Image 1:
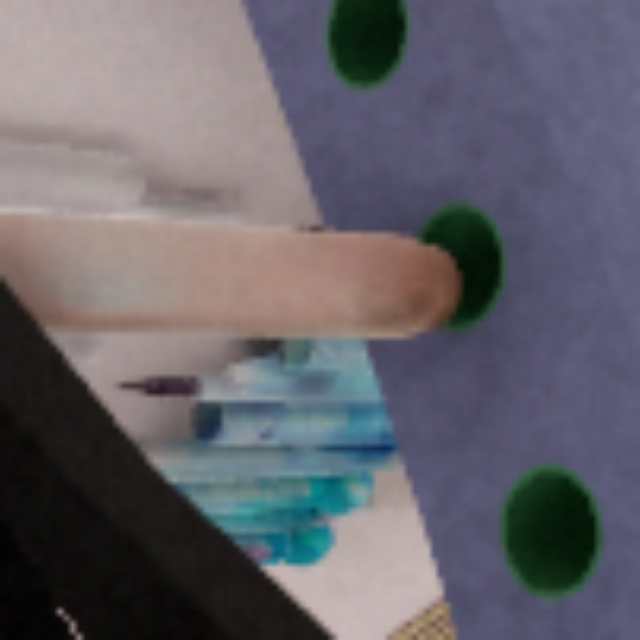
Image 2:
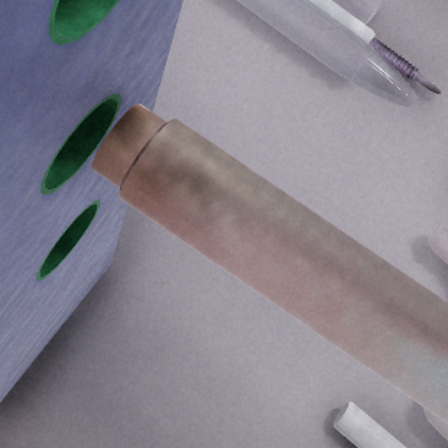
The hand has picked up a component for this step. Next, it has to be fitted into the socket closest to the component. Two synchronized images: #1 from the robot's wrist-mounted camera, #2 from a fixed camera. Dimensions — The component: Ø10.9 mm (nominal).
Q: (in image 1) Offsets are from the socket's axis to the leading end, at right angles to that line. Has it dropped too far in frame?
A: Yes
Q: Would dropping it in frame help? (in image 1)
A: No
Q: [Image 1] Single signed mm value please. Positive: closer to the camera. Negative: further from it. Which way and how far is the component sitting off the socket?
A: -2
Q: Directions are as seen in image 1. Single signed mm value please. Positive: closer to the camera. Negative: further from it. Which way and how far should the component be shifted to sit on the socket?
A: 2
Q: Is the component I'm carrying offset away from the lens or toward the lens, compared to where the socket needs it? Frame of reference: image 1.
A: It's offset away from the lens.
